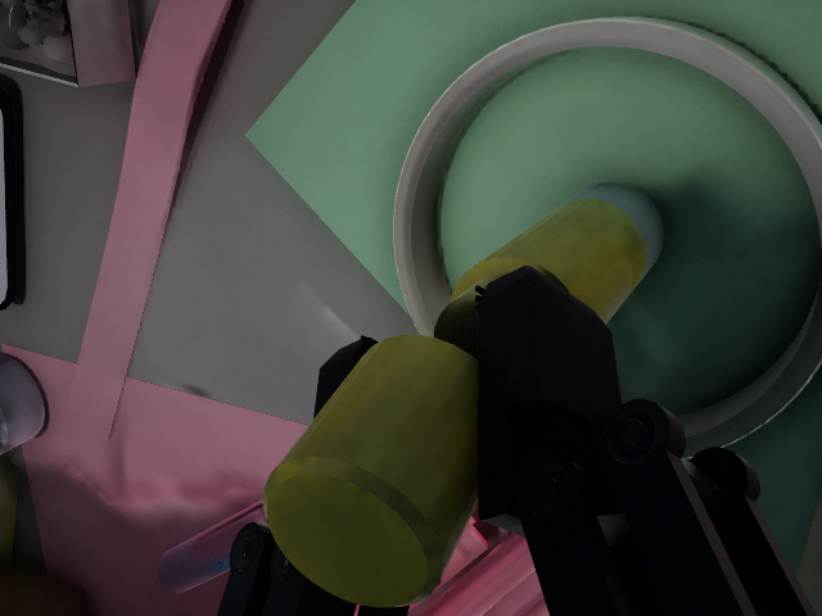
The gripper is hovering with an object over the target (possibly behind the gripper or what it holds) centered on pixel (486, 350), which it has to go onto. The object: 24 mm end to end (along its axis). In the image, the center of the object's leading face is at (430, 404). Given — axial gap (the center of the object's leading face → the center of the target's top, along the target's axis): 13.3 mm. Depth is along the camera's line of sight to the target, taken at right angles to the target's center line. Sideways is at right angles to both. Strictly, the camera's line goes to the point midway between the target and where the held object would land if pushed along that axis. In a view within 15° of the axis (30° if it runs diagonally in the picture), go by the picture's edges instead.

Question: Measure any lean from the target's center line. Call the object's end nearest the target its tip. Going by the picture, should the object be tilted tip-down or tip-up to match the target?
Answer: tip-down

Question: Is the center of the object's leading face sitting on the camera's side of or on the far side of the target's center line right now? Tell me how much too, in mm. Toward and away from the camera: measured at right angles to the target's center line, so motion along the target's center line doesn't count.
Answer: Far side, 3.3 mm
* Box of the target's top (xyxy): [432, 293, 544, 404]
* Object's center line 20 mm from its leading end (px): (361, 516)
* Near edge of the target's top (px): (525, 313)
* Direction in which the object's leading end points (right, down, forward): [0.39, -0.51, 0.77]
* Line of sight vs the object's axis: 44 degrees
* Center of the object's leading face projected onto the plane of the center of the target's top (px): (472, 364)
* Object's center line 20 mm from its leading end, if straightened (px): (346, 483)
